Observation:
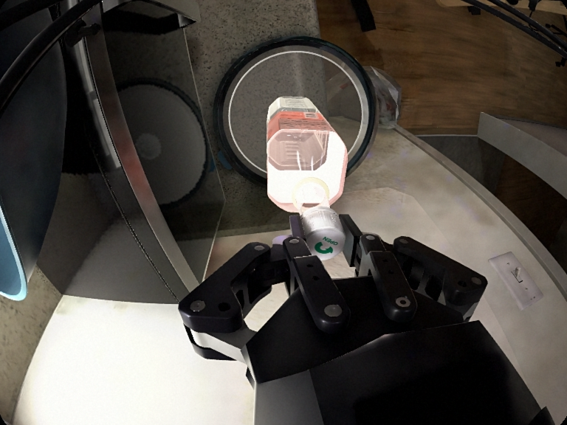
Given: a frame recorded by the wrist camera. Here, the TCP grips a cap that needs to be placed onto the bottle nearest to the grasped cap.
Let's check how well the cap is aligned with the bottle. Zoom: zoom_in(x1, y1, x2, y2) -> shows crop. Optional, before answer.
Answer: zoom_in(250, 180, 350, 280)
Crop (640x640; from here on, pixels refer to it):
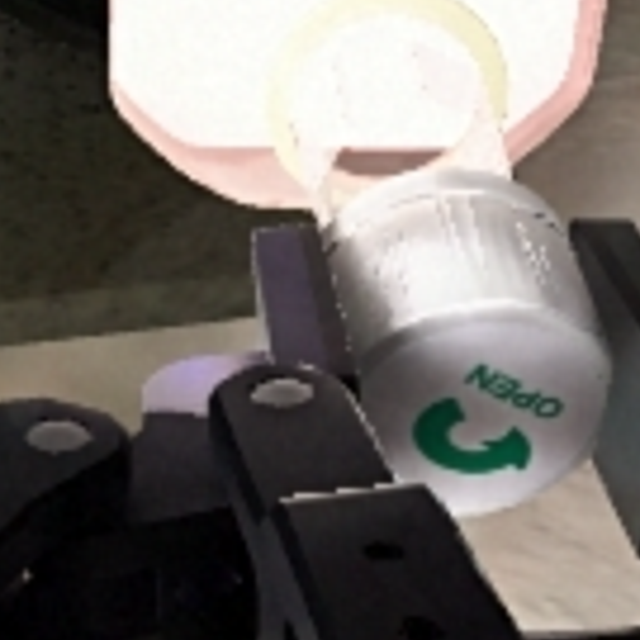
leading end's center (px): (434, 280)
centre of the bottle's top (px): (412, 191)
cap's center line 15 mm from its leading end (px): (455, 367)
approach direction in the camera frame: [-0.03, -0.58, 0.82]
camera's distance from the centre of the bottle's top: 18.2 cm
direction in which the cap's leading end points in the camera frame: [-0.04, -0.57, 0.82]
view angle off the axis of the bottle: 35.7 degrees
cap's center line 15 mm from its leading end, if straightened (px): (454, 368)
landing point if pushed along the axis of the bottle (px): (420, 217)

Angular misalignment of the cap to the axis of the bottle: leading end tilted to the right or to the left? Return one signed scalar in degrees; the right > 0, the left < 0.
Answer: -0.5

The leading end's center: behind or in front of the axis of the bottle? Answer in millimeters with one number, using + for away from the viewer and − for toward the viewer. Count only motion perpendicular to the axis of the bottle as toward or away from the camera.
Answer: 4.0

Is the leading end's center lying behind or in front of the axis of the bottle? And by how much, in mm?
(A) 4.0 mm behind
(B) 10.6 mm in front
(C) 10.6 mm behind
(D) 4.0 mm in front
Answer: A
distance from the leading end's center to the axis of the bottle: 4.0 mm
